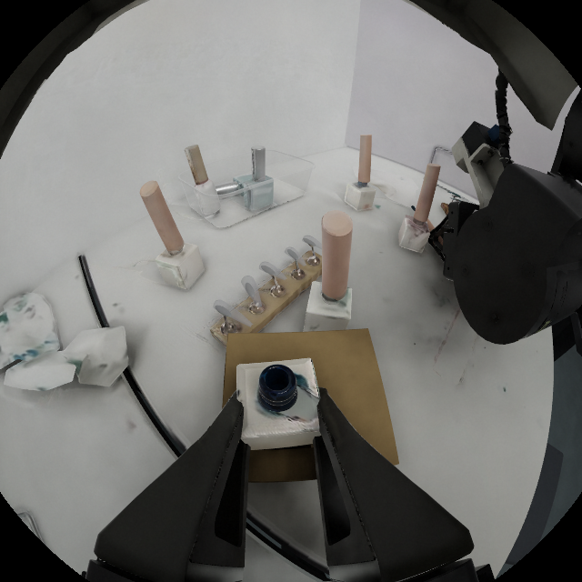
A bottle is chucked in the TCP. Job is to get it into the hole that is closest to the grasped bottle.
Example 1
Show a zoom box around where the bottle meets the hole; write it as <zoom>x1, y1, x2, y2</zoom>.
<zoom>220, 350, 350, 480</zoom>
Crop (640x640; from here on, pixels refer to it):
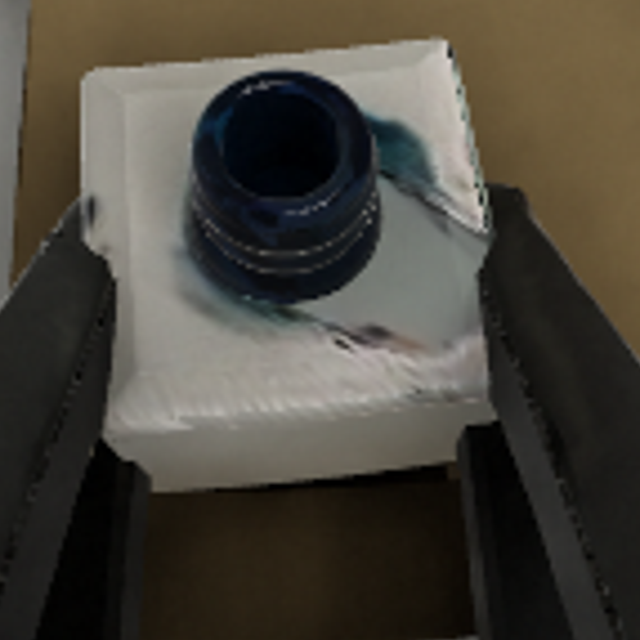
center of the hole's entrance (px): (298, 330)
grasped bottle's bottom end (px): (293, 329)
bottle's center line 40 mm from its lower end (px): (281, 148)
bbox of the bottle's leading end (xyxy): [125, 171, 482, 494]
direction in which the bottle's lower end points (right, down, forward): [-0.02, 0.73, 0.69]
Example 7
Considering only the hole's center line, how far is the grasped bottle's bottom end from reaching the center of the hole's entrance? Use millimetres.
Hard to tell from nearly end-on: roughly 0 to 7 mm. A side view would settle it.
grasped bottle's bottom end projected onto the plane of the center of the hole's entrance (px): (293, 332)
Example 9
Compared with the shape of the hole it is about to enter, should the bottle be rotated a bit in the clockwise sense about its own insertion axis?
Yes
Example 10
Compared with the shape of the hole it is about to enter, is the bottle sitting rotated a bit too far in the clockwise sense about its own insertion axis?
No
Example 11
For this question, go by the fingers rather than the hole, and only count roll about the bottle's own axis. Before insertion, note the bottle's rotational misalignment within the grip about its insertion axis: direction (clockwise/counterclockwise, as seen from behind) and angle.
Counterclockwise, 5.7°
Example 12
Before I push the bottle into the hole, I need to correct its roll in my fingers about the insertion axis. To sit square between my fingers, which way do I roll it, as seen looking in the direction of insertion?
Clockwise
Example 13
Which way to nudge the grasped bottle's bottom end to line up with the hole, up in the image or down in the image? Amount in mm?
up, 0.3 mm
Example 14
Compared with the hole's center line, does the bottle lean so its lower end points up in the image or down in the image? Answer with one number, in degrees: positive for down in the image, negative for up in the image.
4.6
